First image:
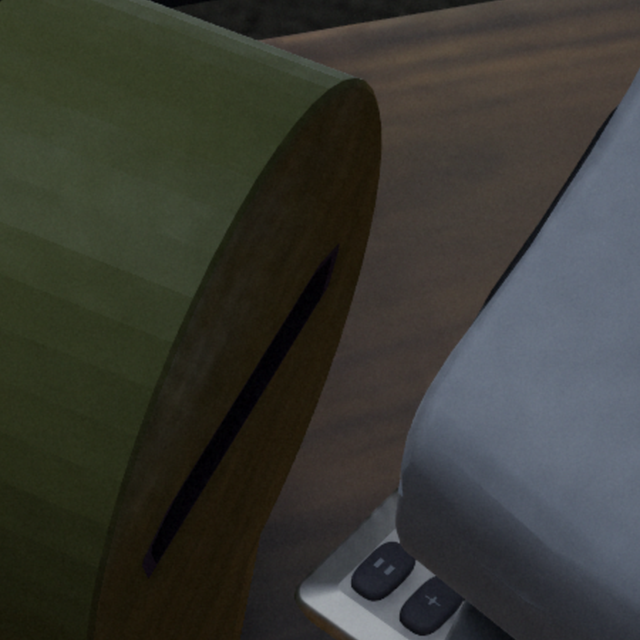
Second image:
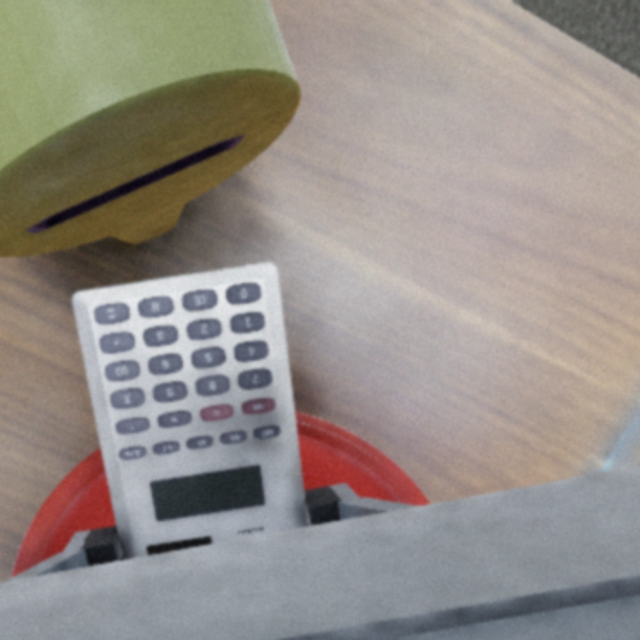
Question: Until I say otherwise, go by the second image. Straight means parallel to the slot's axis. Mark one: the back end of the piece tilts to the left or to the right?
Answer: left

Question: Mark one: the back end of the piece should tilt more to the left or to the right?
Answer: right
